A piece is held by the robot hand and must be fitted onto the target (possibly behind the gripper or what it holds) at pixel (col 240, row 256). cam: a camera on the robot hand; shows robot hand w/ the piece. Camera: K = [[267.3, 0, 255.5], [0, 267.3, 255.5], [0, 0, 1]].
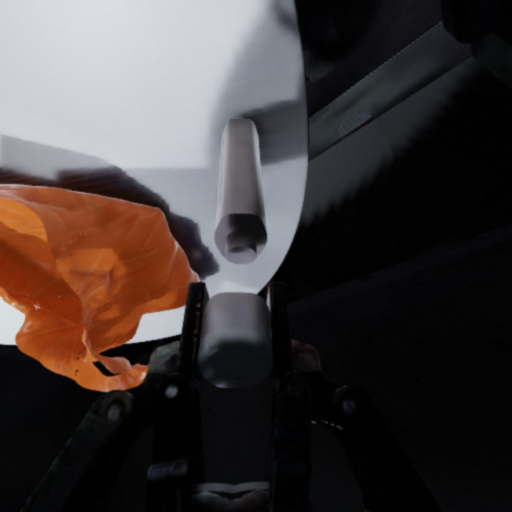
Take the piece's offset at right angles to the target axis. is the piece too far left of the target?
yes
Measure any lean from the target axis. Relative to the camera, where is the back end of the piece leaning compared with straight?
Toward the camera
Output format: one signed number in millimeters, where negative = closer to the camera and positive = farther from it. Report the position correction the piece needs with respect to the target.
8.7
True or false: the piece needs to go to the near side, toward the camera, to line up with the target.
False
